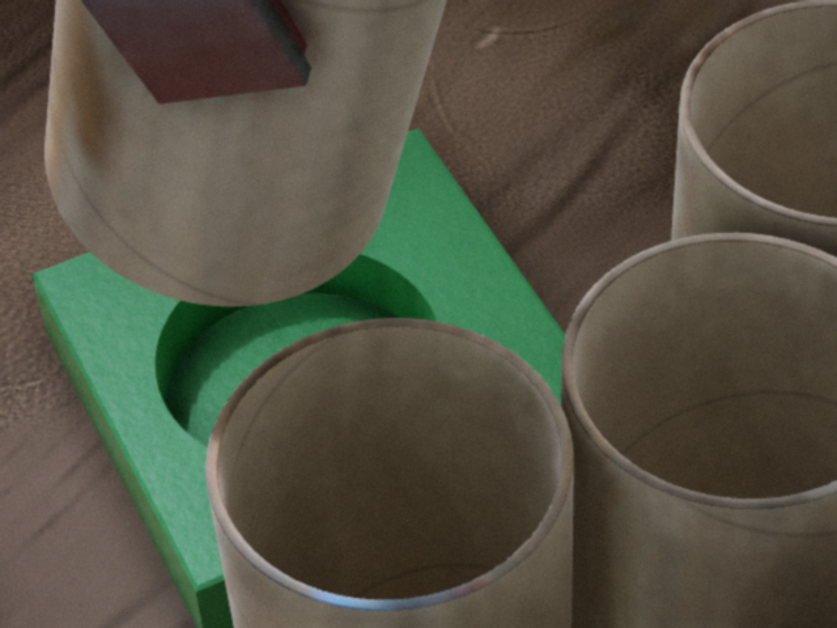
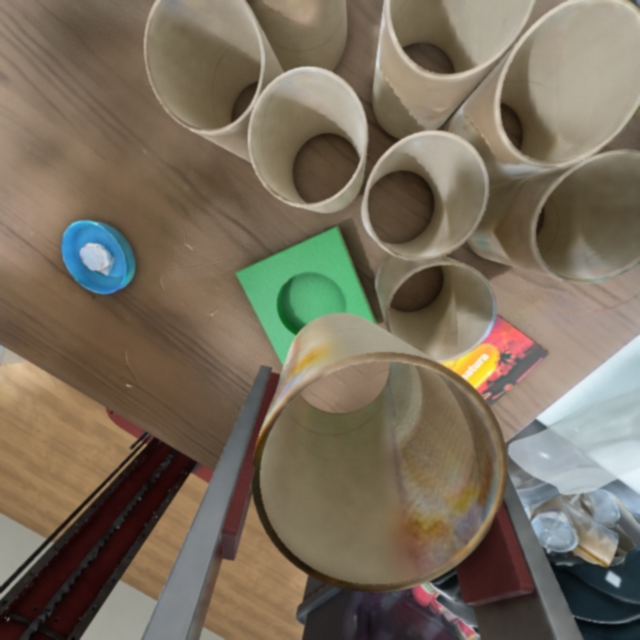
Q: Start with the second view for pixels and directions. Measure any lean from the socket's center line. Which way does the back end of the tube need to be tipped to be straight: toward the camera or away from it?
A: The back end needs to be tipped away from the camera.
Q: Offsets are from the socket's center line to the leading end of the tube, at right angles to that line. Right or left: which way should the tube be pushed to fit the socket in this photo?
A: It should be pushed to the left.
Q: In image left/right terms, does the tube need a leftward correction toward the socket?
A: Yes
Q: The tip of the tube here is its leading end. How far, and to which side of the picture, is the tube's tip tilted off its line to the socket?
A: 5° to the left
